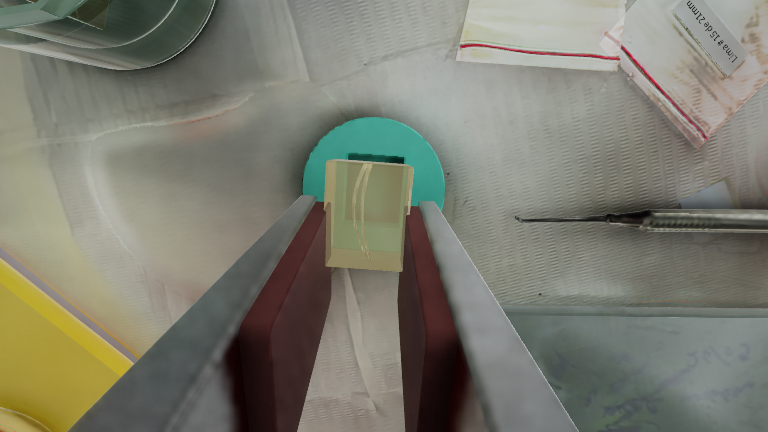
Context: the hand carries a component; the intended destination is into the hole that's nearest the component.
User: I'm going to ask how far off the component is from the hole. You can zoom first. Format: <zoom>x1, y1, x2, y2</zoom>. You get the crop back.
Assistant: <zoom>300, 110, 460, 270</zoom>
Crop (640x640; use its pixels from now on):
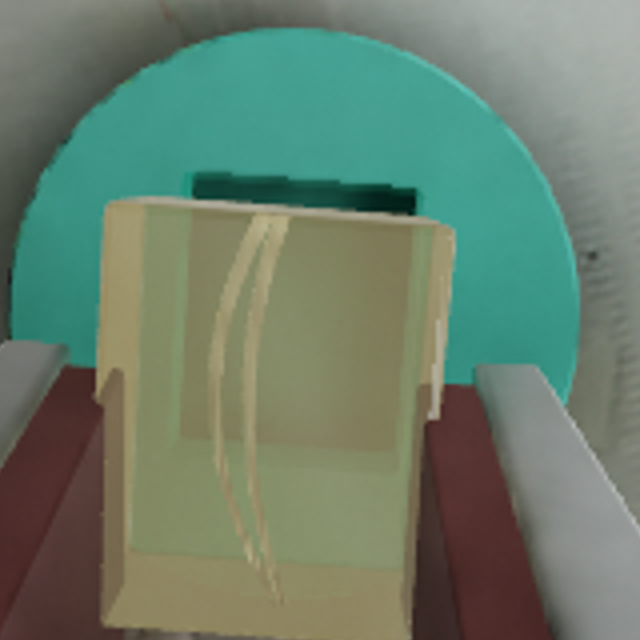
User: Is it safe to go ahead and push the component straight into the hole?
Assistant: Yes. It's lined up and straight, so slide it straight in.
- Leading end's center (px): (277, 387)
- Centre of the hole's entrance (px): (292, 325)
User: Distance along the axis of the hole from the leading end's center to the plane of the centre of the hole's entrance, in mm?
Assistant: Can't tell exactly when looking along the axis: about 20 to 32 mm. A side view would settle it.
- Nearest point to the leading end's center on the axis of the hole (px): (276, 391)
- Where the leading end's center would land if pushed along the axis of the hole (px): (294, 323)
